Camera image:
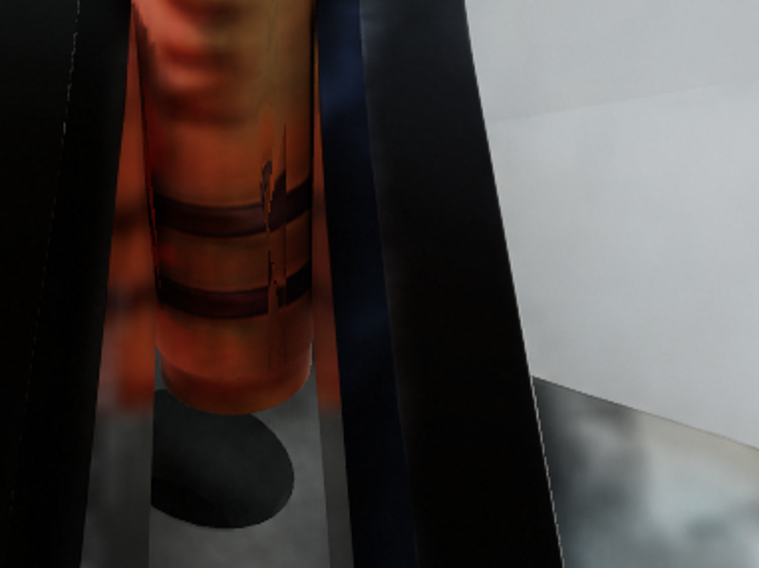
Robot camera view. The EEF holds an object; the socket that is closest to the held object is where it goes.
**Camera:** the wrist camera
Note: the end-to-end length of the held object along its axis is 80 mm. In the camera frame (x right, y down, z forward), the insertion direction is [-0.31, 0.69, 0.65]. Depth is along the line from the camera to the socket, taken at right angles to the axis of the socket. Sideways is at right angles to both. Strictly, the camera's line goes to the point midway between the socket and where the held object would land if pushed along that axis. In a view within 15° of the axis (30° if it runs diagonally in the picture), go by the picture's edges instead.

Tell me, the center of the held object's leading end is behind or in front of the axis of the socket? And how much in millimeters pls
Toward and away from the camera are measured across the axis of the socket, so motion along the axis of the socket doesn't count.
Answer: behind, 2.0 mm
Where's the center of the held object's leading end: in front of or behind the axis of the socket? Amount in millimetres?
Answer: behind, 2.0 mm
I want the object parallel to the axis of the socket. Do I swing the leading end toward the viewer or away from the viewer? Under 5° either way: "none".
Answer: toward
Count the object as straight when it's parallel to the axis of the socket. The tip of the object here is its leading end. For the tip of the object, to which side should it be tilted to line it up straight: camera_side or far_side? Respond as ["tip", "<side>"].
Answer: ["tip", "camera_side"]
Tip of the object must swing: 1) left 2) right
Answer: 1
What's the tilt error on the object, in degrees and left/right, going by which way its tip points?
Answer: 19° right
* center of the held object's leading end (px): (235, 371)
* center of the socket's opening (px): (201, 456)
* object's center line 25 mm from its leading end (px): (223, 55)
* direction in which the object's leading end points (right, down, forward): [0.04, 0.71, 0.70]
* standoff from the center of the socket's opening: 6.4 mm
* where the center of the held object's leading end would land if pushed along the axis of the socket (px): (203, 430)
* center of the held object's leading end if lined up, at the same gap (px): (233, 396)
